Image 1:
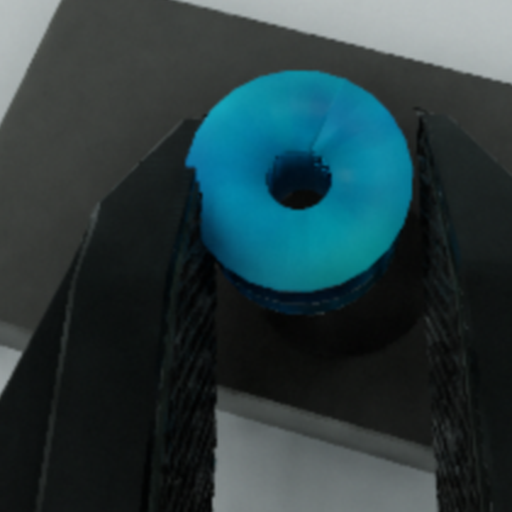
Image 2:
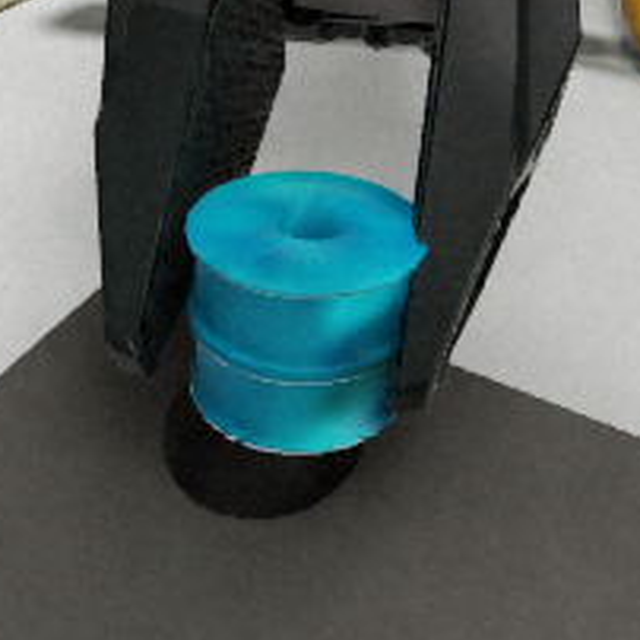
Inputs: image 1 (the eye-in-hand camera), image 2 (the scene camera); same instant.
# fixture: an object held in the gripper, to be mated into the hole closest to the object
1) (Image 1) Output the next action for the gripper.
Tilt the object's upper end 10° farther from the camera, pivoting on its lower end. Move the object 3.9 mm right and 1.6 mm closer to the camera. Then slide it straight in.
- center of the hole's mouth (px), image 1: (342, 265)
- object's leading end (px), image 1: (304, 217)
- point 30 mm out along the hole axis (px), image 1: (343, 149)
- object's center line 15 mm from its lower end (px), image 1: (299, 181)
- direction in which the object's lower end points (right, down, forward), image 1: [-0.01, 0.28, 0.96]
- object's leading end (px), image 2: (301, 371)
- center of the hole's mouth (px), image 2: (266, 423)
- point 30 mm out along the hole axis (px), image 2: (260, 196)
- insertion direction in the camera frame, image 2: [-0.09, 0.81, 0.59]
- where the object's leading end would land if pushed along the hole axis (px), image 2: (300, 441)
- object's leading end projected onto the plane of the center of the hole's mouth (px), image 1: (307, 253)
